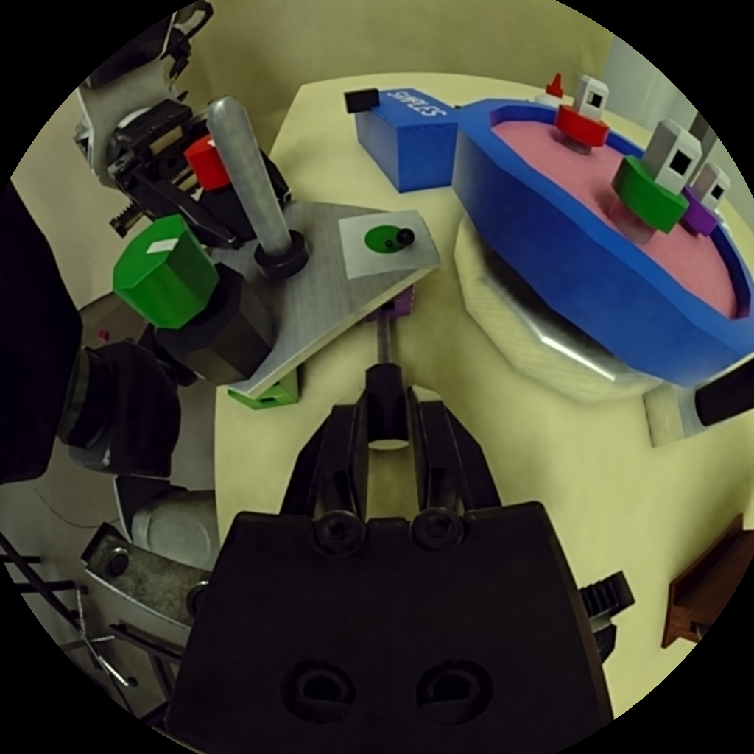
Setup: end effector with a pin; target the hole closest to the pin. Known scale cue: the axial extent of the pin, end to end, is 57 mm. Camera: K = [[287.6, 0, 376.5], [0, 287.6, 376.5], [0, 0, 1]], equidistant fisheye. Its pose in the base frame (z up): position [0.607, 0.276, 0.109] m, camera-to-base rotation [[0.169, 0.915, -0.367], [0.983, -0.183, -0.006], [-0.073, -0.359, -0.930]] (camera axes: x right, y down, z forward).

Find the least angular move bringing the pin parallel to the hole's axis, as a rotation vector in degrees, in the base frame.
[0, 7, 8]
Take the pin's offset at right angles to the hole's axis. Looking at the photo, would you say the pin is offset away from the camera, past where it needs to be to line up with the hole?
No
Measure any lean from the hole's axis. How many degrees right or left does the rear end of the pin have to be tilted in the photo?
7° right.
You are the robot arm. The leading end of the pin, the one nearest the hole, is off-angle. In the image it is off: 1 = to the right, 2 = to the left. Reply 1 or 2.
1
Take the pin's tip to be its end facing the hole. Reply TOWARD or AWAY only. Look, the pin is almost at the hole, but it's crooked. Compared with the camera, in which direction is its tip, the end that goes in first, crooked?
AWAY
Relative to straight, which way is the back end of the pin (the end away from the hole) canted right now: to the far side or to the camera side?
Camera side
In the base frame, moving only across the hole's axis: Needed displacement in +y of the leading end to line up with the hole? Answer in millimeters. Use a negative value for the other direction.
3.4
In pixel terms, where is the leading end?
(381,311)
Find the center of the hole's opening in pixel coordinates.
(388,306)
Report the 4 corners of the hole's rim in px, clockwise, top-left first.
(380,303), (394,301), (395,309), (381,311)
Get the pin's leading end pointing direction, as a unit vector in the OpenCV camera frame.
[-0.03, -0.89, 0.45]
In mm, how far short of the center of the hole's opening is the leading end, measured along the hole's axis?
3.8 mm
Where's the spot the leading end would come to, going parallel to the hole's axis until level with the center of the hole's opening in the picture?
(380,303)
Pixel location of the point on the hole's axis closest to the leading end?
(389,313)
